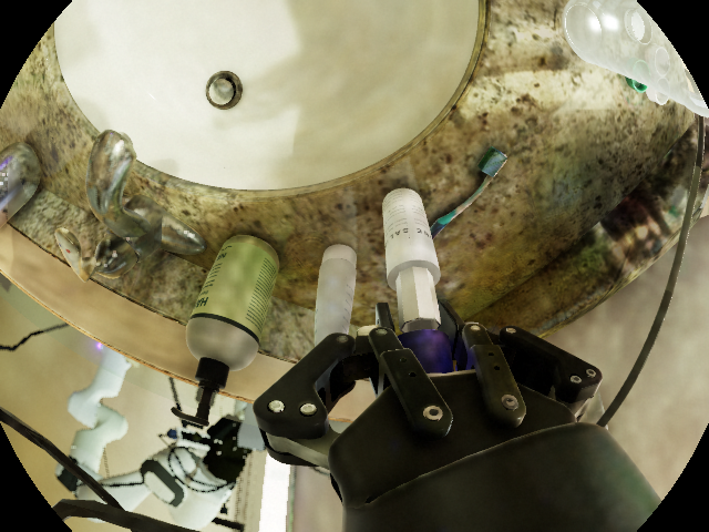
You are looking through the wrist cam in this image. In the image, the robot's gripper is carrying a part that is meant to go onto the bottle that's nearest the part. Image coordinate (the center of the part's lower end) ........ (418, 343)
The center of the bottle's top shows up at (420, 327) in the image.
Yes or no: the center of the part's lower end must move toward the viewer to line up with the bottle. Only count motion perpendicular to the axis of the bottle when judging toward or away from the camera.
Yes
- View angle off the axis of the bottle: 62°
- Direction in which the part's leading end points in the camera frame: [0.02, -0.73, 0.68]
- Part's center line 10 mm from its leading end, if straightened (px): (420, 359)
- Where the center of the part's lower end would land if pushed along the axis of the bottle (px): (417, 333)
